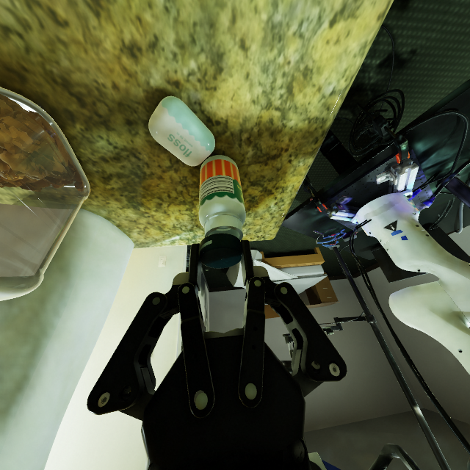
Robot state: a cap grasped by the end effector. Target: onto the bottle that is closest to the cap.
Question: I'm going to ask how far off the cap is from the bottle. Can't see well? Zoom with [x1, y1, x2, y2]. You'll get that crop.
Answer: [180, 190, 280, 290]
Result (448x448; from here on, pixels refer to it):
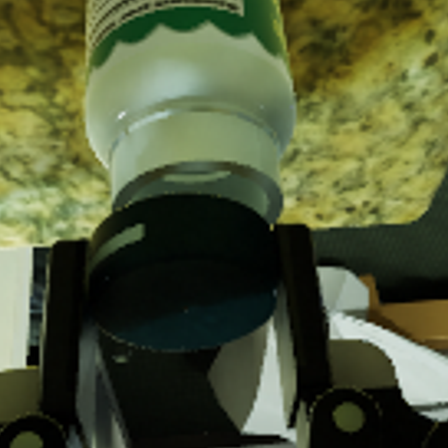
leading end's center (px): (182, 250)
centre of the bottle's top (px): (198, 211)
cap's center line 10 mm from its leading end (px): (184, 289)
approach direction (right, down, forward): [-0.11, -0.84, 0.54]
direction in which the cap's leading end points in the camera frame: [-0.09, -0.78, 0.62]
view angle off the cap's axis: 55.2 degrees
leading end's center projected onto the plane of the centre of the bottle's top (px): (180, 217)
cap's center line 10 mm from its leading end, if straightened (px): (185, 292)
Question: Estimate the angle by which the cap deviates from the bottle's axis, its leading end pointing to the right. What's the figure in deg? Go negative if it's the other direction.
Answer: 1.0
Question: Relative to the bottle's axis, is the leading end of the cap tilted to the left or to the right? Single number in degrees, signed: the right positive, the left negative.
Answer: 1.0
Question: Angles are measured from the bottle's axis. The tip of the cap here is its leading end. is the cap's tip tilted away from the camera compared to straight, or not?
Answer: yes
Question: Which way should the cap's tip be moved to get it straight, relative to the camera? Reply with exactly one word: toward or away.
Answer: toward
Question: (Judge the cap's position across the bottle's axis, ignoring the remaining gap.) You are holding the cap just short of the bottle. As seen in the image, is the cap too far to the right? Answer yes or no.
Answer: No
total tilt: 5.9 degrees
